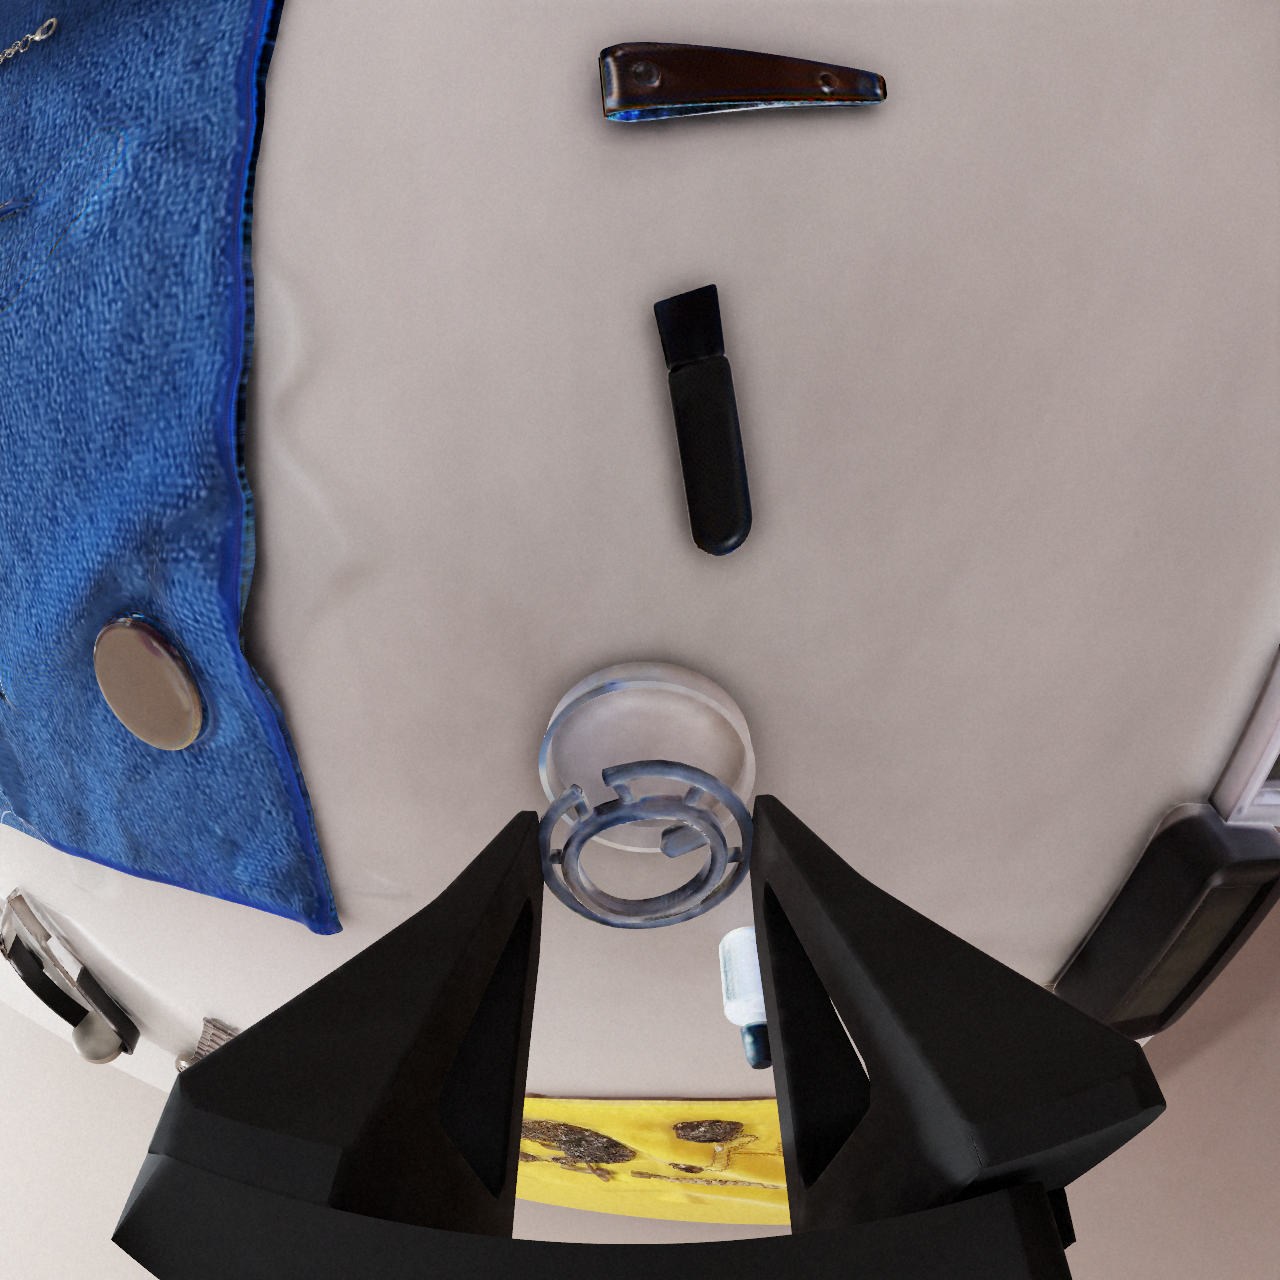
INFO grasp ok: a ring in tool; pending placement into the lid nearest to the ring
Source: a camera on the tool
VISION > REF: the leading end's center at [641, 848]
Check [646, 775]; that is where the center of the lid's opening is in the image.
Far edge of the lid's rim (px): [642, 848]
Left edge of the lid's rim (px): [544, 768]
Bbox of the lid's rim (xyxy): [545, 687, 748, 848]
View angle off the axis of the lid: 38°
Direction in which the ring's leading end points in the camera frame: [-0.01, -0.42, 0.91]
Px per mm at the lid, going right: 4.6
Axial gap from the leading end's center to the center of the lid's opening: 30 mm
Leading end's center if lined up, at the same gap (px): [640, 874]
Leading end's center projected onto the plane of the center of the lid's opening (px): [647, 749]
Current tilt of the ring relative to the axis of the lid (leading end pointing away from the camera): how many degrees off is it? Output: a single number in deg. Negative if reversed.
1
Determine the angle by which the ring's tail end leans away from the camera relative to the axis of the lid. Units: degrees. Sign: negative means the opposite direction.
-1
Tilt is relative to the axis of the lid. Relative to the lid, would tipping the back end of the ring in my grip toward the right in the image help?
No
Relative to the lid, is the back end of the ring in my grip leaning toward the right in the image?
Yes
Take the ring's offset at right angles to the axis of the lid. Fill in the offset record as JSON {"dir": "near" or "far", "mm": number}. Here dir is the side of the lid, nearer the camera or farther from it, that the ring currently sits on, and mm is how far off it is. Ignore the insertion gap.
{"dir": "near", "mm": 7}
